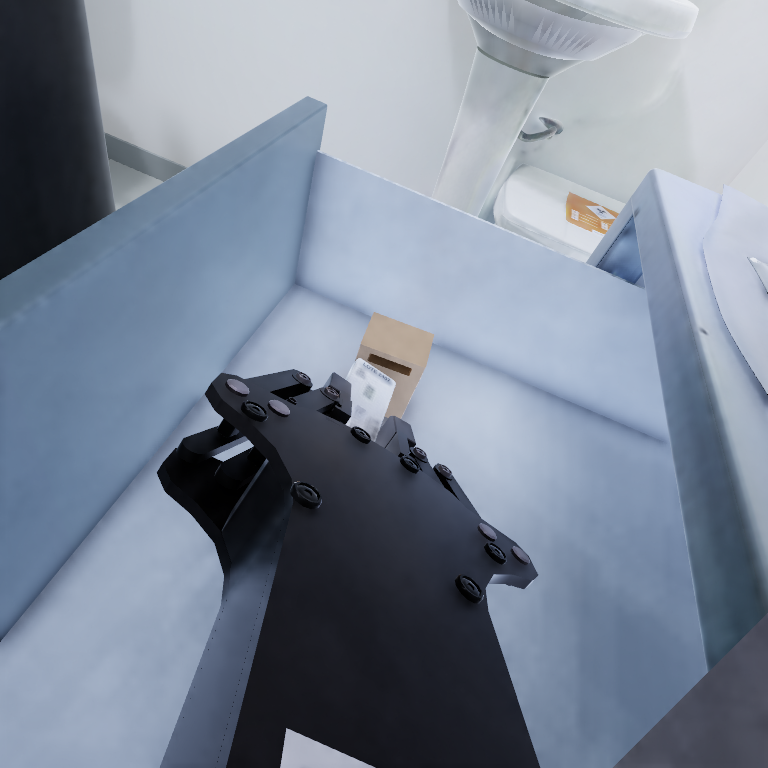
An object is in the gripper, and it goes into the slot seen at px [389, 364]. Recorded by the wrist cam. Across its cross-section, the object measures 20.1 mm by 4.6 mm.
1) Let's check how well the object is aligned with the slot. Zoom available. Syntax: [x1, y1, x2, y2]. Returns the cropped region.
[290, 270, 450, 430]
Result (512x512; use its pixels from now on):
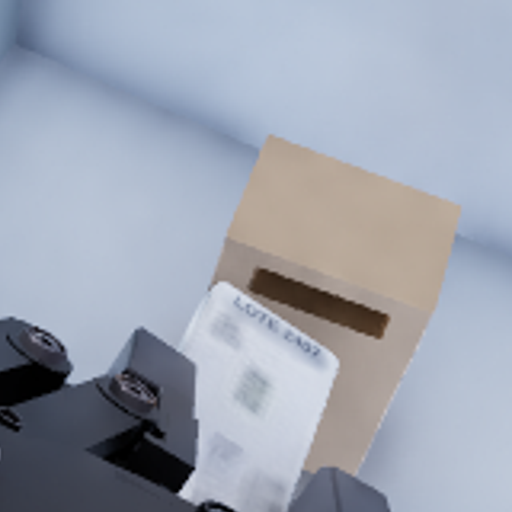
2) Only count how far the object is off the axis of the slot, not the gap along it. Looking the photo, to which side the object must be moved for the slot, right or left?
Right
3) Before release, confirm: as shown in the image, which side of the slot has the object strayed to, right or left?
Left
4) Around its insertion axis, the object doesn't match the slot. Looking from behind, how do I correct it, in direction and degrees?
Counter-clockwise by 15°
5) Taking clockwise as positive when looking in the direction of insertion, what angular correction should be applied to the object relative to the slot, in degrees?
-15°
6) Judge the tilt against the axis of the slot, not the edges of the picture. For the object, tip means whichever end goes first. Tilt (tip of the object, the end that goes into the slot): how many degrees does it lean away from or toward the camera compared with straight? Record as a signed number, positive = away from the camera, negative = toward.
6°
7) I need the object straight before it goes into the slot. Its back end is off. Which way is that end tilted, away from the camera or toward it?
Toward the camera.
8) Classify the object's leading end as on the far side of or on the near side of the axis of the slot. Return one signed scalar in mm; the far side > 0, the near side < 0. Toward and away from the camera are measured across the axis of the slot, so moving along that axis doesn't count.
-5.2
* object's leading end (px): [273, 327]
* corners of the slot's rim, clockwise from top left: [255, 265], [392, 316], [381, 340], [246, 290]
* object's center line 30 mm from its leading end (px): [211, 472]
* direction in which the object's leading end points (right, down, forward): [0.23, -0.60, 0.77]
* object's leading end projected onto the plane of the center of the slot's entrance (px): [295, 266]
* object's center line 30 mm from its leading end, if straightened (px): [213, 492]
